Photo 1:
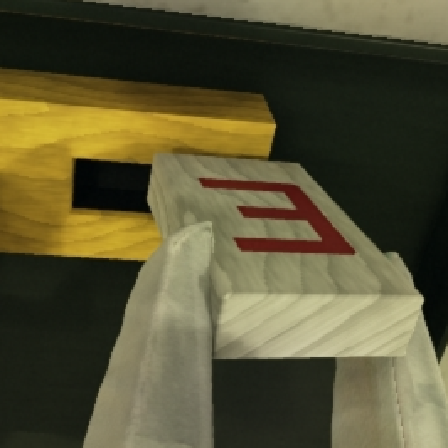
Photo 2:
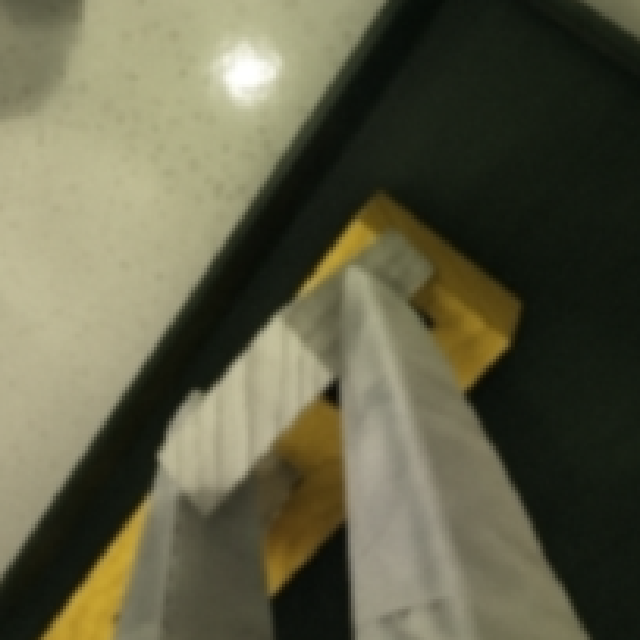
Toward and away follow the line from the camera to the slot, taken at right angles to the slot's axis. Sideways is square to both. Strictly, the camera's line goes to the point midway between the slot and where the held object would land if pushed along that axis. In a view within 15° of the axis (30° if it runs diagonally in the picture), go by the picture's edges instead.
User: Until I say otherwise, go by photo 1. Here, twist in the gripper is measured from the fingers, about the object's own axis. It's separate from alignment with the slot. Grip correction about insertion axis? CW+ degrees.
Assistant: +12.0°
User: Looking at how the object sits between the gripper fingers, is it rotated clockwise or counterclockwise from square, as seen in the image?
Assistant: Counterclockwise
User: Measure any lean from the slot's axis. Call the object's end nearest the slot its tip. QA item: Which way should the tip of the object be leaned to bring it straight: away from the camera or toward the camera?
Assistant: The tip should be leaned 4.1° toward the camera.
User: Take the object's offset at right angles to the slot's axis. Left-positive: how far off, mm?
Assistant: -17 mm
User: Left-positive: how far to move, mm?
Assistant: 17 mm
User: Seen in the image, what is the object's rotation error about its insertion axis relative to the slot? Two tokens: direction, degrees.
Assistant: clockwise 2.8
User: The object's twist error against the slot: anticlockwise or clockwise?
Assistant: The twist error is clockwise.
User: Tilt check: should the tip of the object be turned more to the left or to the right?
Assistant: right
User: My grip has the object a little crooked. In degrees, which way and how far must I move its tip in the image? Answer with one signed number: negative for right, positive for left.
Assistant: -9.0°
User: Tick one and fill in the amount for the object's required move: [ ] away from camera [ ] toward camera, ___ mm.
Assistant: Away from camera, 4 mm
